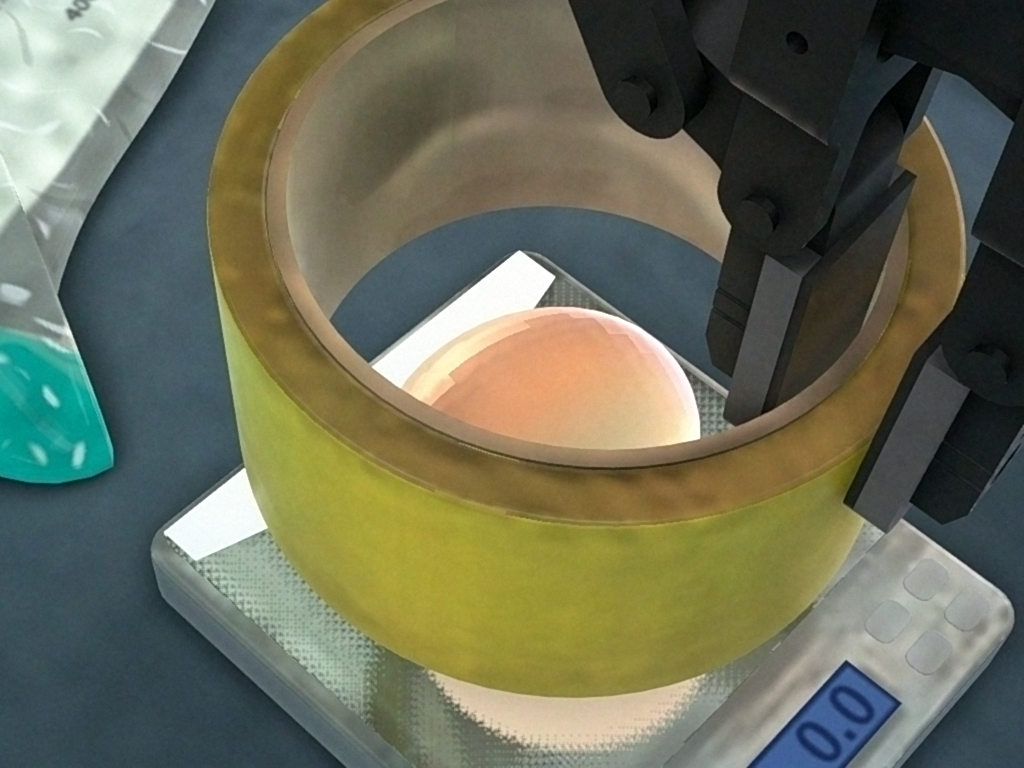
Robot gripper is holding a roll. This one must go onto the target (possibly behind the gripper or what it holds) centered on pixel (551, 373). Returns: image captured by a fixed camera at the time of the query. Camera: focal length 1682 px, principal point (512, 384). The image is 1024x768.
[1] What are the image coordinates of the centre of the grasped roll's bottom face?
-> (560, 402)

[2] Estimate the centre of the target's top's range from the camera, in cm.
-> 27.4 cm

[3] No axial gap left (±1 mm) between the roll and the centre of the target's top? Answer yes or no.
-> yes

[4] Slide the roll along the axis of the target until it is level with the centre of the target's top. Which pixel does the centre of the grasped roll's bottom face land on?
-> (559, 405)

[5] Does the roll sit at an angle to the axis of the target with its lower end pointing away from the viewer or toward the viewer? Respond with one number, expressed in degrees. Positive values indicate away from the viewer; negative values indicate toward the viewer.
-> 1

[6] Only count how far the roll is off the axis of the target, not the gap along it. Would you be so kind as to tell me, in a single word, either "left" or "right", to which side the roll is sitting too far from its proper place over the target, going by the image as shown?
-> right

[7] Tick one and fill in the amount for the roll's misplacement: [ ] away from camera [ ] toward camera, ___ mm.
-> Toward camera, 6.1 mm

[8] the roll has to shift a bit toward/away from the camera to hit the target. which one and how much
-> away, 6.1 mm
